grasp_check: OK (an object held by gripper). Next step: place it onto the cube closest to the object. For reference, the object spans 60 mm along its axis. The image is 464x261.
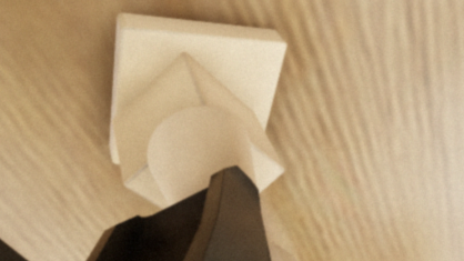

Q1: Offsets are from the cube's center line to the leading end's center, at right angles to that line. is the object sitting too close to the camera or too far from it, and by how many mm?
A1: too close to the camera, 11.7 mm

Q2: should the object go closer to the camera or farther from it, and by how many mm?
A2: farther from the camera, 11.7 mm

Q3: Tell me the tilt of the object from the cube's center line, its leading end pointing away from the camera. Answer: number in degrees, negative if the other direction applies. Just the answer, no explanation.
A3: +7

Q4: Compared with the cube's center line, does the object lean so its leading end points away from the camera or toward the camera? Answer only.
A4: Away

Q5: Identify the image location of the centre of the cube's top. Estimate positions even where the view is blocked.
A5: [208, 179]

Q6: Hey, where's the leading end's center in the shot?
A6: [199, 152]

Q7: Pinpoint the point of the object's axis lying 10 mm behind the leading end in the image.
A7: [207, 174]

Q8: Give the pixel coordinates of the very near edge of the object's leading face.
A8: [184, 107]

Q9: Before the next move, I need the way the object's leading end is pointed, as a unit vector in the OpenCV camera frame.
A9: [-0.28, -0.55, 0.78]

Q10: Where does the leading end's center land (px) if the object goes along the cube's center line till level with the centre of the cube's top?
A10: [196, 143]
